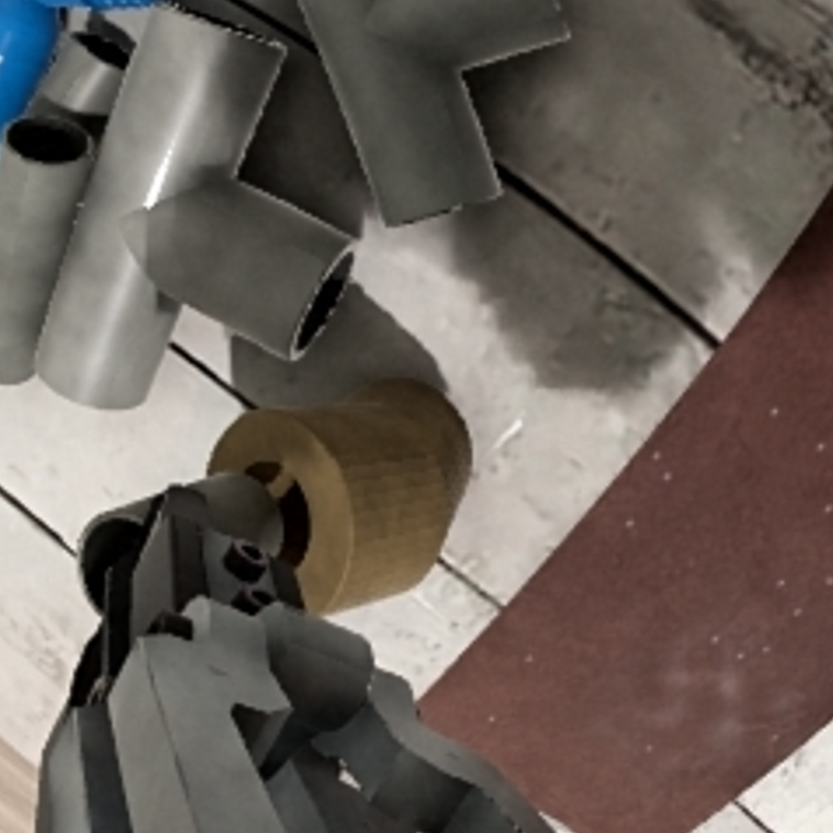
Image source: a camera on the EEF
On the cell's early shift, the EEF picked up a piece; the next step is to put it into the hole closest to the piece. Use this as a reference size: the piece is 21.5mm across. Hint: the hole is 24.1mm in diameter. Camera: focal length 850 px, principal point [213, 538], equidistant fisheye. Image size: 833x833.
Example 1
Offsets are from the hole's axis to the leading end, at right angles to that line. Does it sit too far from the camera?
Yes.
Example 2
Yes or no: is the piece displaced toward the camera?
No
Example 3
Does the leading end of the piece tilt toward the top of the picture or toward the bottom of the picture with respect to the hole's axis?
up
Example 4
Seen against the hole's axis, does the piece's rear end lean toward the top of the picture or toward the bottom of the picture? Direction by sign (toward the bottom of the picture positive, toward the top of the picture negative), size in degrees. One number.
7
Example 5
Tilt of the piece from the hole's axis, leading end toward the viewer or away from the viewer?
away
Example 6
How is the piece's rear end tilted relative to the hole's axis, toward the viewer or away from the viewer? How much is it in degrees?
toward, 20 degrees
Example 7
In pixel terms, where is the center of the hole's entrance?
[269, 519]
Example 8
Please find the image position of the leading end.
[235, 524]
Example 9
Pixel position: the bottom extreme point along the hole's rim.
[279, 577]
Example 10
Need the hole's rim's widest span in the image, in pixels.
118 px
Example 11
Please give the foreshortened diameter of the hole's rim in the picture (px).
77 px
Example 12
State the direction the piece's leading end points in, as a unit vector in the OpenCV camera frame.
[0.50, -0.23, 0.84]
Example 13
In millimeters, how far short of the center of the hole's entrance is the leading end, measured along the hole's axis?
6.8 mm
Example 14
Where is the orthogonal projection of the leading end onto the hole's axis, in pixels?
[244, 523]
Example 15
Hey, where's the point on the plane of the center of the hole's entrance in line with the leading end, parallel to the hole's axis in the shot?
[260, 519]
